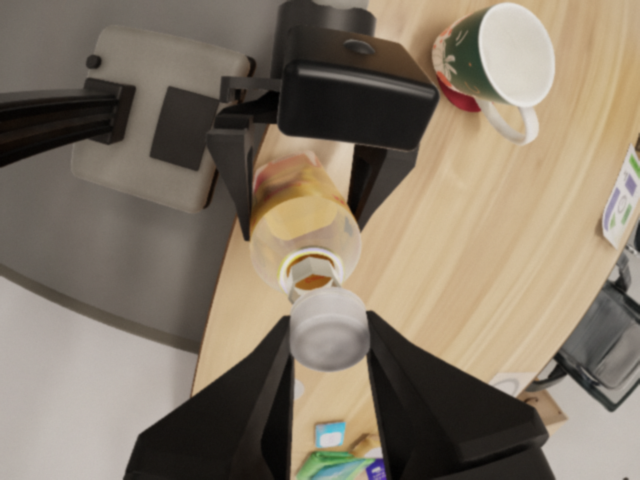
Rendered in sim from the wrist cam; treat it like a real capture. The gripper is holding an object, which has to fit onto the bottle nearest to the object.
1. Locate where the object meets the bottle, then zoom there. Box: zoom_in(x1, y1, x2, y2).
zoom_in(270, 250, 400, 380)
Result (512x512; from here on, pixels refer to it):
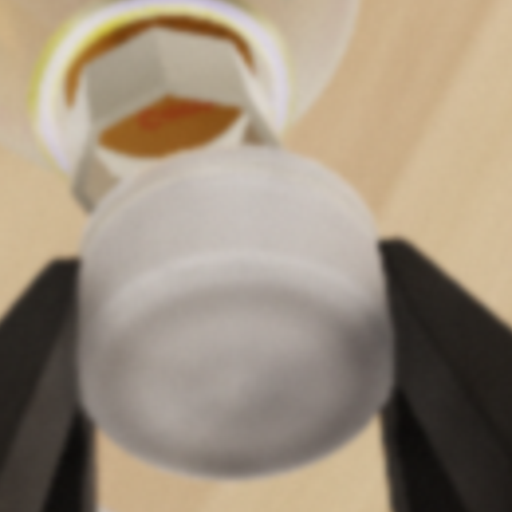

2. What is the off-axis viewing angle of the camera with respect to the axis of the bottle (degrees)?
36.0 degrees

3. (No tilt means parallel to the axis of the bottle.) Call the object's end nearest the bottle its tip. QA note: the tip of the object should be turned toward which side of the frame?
Left

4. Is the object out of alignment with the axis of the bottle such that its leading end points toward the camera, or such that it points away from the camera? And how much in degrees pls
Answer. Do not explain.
away, 1.3 degrees

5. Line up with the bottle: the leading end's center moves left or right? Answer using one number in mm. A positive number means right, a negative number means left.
-2.8

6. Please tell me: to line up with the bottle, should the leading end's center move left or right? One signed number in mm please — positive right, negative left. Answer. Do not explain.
-2.8

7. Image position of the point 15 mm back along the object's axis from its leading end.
(236, 377)

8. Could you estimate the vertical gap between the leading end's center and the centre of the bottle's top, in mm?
16.7 mm

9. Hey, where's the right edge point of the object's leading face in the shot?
(381, 244)

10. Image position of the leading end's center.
(230, 269)

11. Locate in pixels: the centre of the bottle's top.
(179, 175)

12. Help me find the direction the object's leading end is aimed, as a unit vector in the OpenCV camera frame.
[-0.02, -0.42, 0.91]

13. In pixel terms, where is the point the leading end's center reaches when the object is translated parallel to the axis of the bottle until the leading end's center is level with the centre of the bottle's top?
(205, 172)
